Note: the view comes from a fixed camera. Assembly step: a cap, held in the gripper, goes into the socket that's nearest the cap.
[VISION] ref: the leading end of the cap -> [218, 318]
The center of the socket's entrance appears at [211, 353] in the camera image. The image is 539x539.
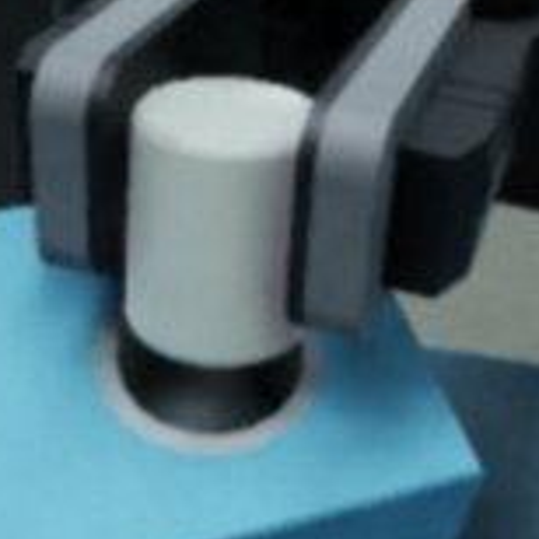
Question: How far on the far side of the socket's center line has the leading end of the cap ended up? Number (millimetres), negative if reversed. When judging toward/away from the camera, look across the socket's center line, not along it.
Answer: 0
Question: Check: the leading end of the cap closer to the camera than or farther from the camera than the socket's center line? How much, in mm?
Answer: 0 mm
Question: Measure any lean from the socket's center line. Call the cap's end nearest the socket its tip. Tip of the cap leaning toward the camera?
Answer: Yes
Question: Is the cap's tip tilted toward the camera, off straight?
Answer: Yes.
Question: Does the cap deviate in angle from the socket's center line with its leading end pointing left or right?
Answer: right
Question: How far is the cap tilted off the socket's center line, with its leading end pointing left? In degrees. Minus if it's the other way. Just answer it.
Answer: -2
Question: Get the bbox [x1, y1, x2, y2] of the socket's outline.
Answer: [115, 281, 303, 434]
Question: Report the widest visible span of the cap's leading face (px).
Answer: 185 px
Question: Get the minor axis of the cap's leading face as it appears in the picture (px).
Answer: 100 px
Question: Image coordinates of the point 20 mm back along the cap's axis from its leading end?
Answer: [231, 124]
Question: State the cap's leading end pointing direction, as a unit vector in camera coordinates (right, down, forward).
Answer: [-0.10, 0.92, 0.37]
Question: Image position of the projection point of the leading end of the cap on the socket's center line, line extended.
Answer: [215, 320]
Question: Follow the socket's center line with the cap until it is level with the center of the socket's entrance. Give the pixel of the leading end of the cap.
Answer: [215, 350]
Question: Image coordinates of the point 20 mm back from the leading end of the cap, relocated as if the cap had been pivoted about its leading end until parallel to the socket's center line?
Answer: [236, 166]
